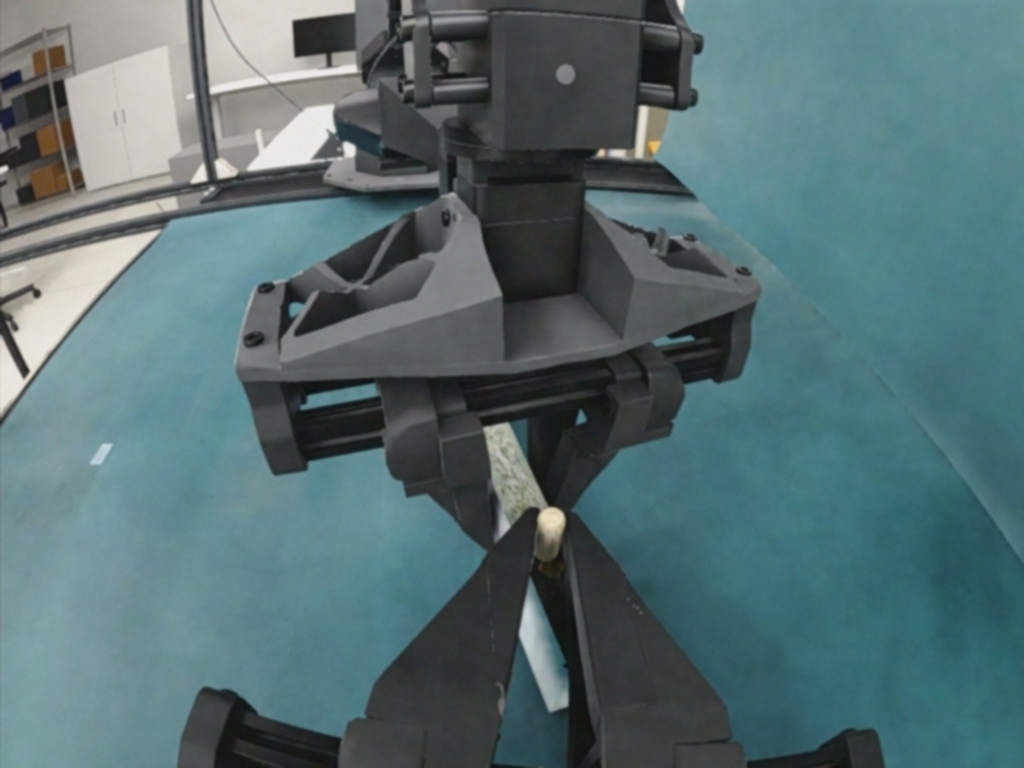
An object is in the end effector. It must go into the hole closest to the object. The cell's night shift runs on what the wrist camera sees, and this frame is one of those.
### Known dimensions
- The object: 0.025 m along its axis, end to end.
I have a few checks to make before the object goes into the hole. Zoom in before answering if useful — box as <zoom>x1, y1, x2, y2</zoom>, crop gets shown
<zoom>450, 470, 590, 610</zoom>
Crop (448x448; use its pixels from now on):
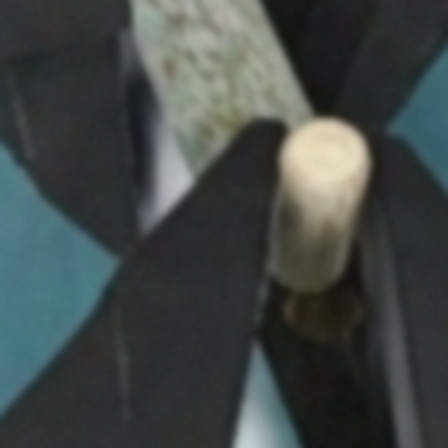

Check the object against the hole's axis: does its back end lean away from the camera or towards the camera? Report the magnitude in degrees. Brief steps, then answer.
Bottom at (303, 264)
20 mm back along its center line: (322, 172)
If it were straight, that would be at (322, 150)
The difference has a component of 21.2 px towards the camera
At about 8.72 px/mm, that's 21.2 / 8.72 = 2.4 mm
Its back end leans asin(2.4 / 20) = 7° that way, so its bottom points away from the camera
=> 7 deg towards

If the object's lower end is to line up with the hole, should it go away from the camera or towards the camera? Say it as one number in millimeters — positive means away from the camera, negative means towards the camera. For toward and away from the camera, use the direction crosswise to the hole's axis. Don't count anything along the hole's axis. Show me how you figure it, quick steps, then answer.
Bottom at (303, 264), hole at (324, 307)
Gap along the axis ≈ 1.5 mm
Pushed straight in, it lands at (302, 271)
Its miss has a component of 31.1 px away from the camera
Scale that way ≈ 8.24 px/mm
Offset = 31.1 / 8.24 = 3.8 mm
=> -3.8

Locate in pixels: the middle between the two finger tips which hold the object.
(329, 156)

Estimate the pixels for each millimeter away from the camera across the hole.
8.3

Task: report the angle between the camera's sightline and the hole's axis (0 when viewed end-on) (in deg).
31

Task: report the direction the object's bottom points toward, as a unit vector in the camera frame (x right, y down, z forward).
[-0.03, 0.69, 0.72]
